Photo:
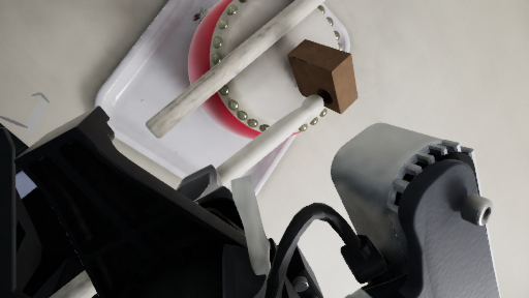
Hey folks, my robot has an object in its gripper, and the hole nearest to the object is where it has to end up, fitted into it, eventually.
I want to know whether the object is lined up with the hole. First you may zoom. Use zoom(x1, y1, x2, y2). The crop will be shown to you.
zoom(240, 50, 350, 160)
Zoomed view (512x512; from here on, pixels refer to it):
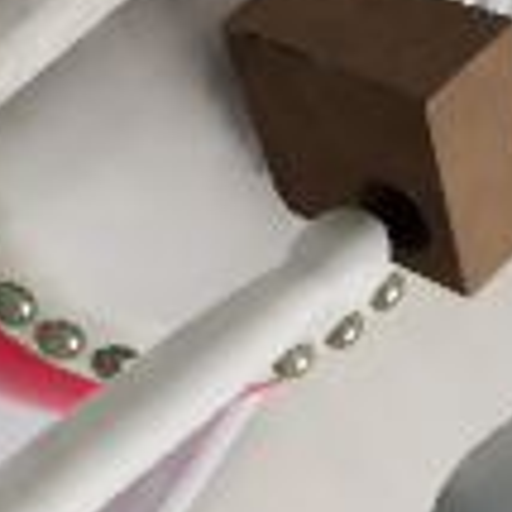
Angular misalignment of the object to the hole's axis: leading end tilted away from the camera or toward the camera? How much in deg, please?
away, 7°
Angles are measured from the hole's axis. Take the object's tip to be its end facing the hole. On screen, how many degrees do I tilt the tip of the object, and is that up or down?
4°, up
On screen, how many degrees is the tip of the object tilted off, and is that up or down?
4°, down
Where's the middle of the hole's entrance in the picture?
(393, 216)
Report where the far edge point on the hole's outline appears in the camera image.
(378, 230)
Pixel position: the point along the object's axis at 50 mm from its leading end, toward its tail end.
(155, 402)
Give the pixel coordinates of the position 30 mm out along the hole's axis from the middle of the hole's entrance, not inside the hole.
(267, 335)
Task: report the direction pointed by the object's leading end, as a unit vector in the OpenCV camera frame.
[0.74, -0.59, 0.33]
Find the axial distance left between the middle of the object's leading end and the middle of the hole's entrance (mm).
2 mm
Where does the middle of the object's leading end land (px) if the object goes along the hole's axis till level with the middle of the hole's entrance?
(387, 216)
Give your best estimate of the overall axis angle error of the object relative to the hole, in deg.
8°
